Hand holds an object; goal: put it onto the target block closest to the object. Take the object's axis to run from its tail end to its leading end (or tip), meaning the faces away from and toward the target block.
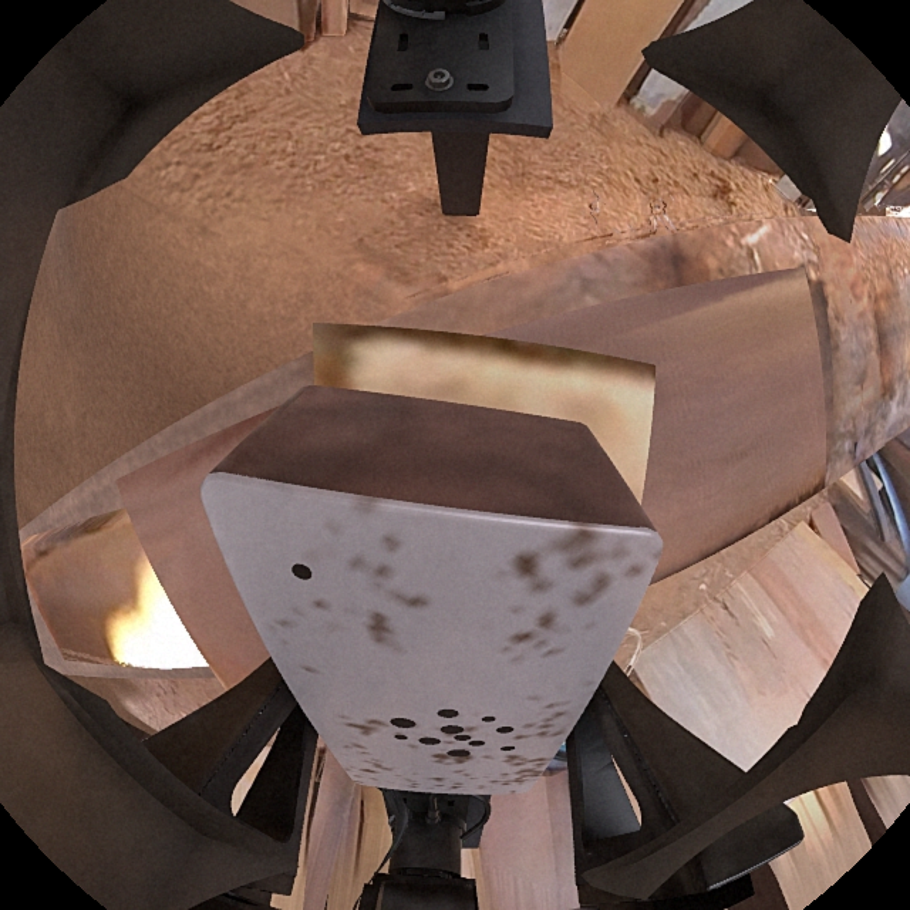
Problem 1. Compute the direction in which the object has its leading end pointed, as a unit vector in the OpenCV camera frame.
[0.02, -0.46, 0.89]
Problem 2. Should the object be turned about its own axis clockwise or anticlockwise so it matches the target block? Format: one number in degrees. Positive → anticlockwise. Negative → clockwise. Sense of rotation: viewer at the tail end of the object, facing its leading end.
1
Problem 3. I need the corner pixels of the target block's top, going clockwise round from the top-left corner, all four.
[311, 327], [657, 336], [592, 703], [353, 703]
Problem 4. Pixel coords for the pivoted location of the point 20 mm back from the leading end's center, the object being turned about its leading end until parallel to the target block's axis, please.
[440, 662]
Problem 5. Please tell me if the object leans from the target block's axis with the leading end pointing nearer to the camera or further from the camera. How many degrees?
13 degrees nearer
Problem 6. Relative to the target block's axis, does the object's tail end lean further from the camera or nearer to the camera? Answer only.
further
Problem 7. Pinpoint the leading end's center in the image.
[443, 613]
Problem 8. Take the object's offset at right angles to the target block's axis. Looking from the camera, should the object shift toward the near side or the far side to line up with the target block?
Near side
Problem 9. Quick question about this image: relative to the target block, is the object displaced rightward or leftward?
It's displaced leftward.
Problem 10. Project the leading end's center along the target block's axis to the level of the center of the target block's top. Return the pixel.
[445, 582]
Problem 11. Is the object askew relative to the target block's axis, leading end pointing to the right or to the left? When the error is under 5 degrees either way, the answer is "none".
none
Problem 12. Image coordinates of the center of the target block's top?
[482, 563]
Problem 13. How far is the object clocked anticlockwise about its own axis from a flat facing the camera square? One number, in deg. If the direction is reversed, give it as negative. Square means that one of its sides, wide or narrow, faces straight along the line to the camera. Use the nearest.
2
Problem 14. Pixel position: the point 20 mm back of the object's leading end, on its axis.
[440, 674]
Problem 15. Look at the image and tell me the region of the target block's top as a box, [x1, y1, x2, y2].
[311, 327, 657, 703]
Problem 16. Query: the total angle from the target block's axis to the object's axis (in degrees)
13
